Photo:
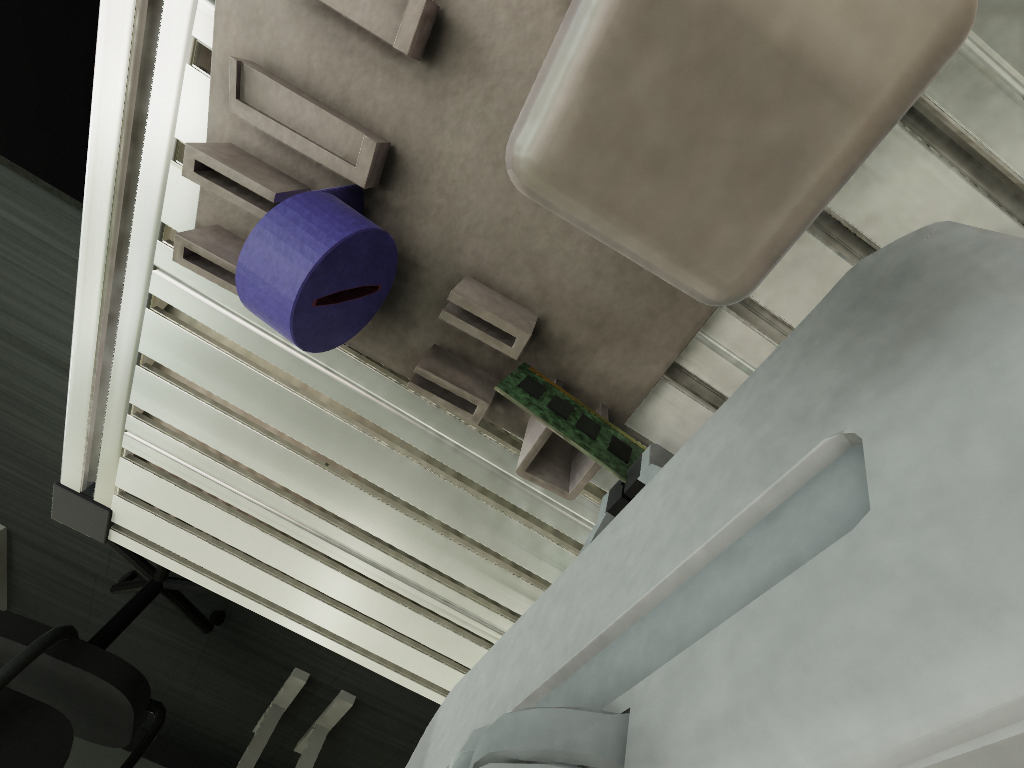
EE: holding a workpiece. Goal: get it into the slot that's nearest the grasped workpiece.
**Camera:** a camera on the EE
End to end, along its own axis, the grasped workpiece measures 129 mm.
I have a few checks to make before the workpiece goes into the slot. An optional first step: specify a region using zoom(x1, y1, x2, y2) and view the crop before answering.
zoom(230, 80, 770, 620)
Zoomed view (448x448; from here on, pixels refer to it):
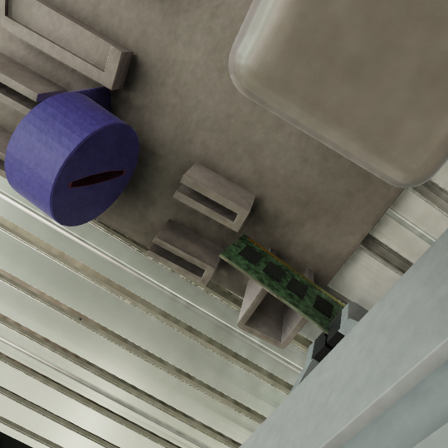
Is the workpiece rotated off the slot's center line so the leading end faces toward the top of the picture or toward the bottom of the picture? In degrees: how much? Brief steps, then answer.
Leading end at [232, 243]
50 mm back along its center line: [319, 305]
If it were straight, that would be at [319, 305]
The difference has a component of 0.2 px toward the bottom of the picture
At about 2.15 px/mm, that's 0.2 / 2.15 = 0.1 mm
Its back end leans asin(0.1 / 50) = 0° that way
Answer: 0°
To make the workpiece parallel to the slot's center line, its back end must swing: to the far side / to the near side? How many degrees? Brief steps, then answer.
If it were straight, the workpiece would be seen about 82° from end-on
It's seen about 83° from end-on
Its back end leans 83 - 82 = 1° to the far side, so its leading end points to the near side
Answer: 1° to the near side
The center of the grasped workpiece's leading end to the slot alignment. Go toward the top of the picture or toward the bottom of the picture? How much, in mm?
10.7 mm down
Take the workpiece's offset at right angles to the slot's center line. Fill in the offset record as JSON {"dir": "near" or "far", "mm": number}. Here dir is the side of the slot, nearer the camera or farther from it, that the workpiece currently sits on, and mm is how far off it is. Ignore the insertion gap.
{"dir": "far", "mm": 22.6}
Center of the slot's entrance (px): [99, 178]
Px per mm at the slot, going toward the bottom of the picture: 2.3
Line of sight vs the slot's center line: 61°
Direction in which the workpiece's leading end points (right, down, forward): [-0.81, -0.58, 0.11]
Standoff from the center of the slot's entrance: 61.8 mm
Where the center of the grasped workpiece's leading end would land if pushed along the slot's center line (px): [132, 173]
